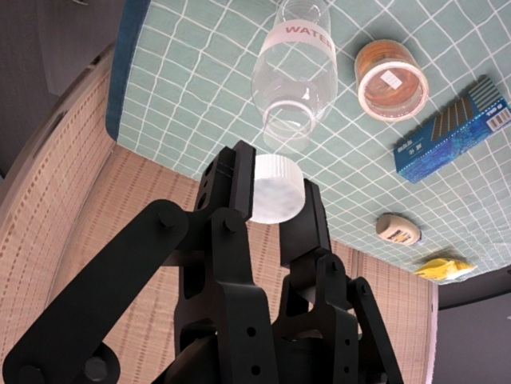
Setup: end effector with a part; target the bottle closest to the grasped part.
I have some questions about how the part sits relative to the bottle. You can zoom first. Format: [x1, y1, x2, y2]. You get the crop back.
[180, 70, 350, 240]
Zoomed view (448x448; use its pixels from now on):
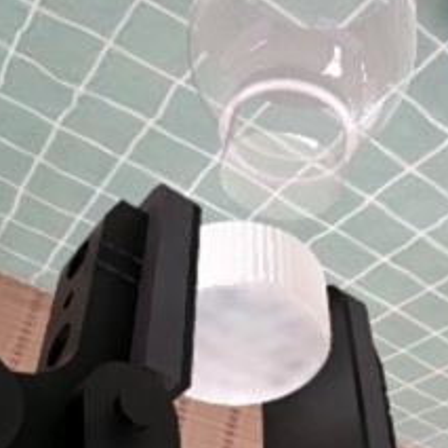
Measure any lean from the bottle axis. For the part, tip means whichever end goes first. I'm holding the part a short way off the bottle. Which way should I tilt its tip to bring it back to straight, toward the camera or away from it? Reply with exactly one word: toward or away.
toward
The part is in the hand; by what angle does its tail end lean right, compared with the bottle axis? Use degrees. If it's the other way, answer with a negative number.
8
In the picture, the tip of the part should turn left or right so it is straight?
right
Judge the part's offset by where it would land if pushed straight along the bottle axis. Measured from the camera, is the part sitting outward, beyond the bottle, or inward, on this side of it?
Inward
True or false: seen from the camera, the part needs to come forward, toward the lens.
False
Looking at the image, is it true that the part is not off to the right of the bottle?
Yes
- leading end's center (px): (235, 289)
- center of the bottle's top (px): (281, 178)
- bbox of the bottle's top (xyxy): [219, 131, 343, 220]
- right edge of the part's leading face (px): (323, 296)
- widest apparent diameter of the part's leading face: 179 px
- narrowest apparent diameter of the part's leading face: 128 px
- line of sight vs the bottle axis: 45°
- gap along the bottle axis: 35 mm
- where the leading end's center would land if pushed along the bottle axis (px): (262, 149)
